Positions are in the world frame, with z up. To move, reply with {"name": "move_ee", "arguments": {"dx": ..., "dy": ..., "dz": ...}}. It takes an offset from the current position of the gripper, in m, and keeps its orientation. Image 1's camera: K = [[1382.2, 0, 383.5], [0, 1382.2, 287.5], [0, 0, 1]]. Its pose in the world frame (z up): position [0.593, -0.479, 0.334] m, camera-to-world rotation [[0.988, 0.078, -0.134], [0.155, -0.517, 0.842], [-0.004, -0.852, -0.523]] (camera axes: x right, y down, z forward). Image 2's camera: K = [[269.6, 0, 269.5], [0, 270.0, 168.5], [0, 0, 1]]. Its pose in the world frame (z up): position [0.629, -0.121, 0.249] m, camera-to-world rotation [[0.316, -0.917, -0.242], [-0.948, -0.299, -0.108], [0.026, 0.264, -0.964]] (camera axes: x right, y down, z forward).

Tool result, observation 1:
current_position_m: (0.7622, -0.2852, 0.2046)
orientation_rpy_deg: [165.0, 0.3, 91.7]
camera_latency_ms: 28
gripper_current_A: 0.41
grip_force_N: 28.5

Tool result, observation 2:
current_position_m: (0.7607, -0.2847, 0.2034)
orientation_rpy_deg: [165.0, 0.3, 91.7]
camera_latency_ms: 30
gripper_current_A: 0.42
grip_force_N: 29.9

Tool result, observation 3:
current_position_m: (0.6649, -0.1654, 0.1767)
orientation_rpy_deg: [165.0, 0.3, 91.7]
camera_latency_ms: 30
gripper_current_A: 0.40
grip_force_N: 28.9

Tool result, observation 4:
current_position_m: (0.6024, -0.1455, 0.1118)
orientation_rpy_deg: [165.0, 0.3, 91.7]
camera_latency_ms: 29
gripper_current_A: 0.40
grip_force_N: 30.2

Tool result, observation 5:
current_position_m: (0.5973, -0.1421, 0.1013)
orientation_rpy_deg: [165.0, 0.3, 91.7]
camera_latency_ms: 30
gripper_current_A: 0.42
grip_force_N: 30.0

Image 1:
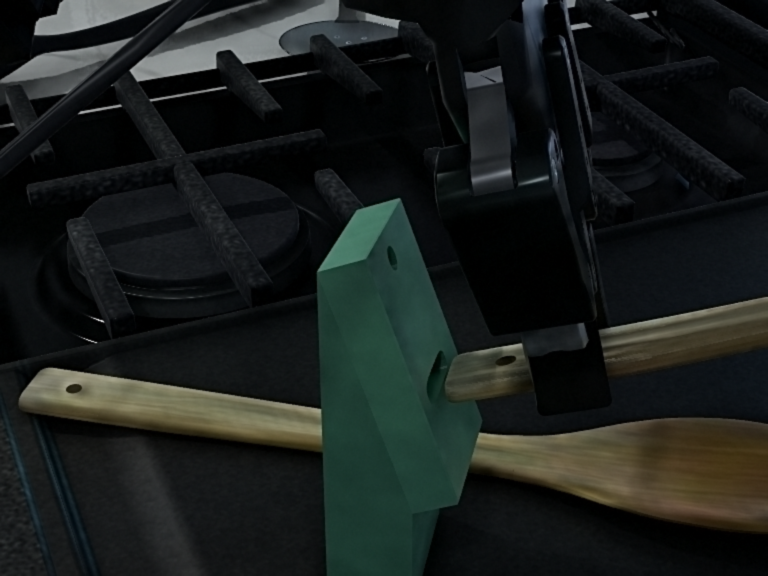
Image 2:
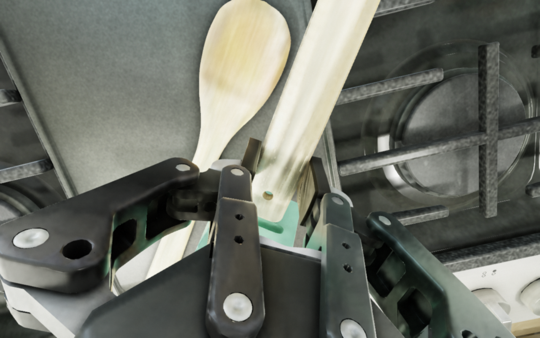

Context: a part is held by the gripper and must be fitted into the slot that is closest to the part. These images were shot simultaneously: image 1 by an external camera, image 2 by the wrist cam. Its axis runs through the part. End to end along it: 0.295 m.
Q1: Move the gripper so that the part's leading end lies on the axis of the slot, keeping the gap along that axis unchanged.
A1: {"name": "move_ee", "arguments": {"dx": -0.0014, "dy": -0.0029, "dz": 0.0035}}

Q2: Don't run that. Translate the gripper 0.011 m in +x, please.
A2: {"name": "move_ee", "arguments": {"dx": 0.0110, "dy": 0.0000, "dz": 0.0000}}

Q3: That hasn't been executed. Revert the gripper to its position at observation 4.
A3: {"name": "move_ee", "arguments": {"dx": 0.0051, "dy": -0.0034, "dz": 0.0105}}
